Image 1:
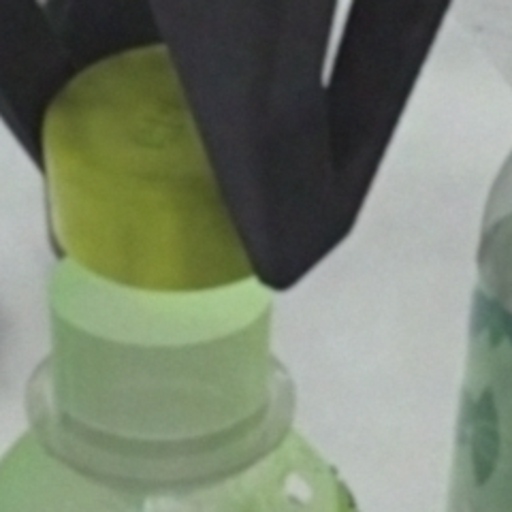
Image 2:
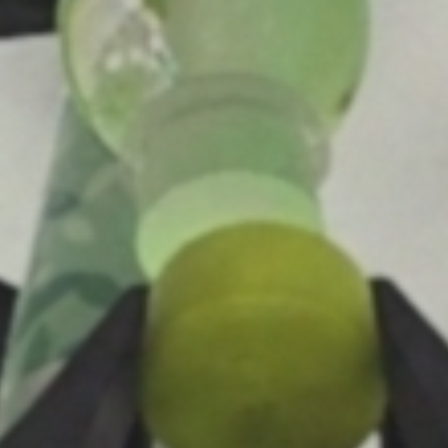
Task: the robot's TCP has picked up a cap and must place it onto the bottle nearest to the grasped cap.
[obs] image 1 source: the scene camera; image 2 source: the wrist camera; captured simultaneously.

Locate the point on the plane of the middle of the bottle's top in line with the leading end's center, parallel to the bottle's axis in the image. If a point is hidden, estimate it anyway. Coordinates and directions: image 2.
[256, 279]
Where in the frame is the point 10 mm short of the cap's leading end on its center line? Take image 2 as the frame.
[261, 377]
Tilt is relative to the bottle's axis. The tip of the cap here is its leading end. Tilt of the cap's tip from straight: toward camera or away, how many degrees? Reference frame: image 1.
Away, 10°
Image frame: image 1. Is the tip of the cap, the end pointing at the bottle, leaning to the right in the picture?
Yes
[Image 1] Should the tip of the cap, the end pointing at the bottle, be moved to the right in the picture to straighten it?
No
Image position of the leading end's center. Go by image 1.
[182, 207]
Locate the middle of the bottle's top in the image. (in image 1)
[160, 283]
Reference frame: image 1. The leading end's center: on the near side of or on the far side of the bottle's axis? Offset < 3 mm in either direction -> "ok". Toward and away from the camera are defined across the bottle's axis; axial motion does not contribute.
Far side
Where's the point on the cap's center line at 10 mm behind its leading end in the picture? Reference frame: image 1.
[178, 136]
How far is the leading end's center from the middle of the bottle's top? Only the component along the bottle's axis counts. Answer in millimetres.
5.6 mm
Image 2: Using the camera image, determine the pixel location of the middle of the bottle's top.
[232, 242]
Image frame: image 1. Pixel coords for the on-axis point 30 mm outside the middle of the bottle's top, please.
[158, 29]
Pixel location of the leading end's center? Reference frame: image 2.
[260, 314]
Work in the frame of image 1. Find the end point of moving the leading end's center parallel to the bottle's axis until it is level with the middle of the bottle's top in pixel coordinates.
[182, 249]
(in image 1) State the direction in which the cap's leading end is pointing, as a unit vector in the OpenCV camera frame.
[0.02, 0.75, 0.66]
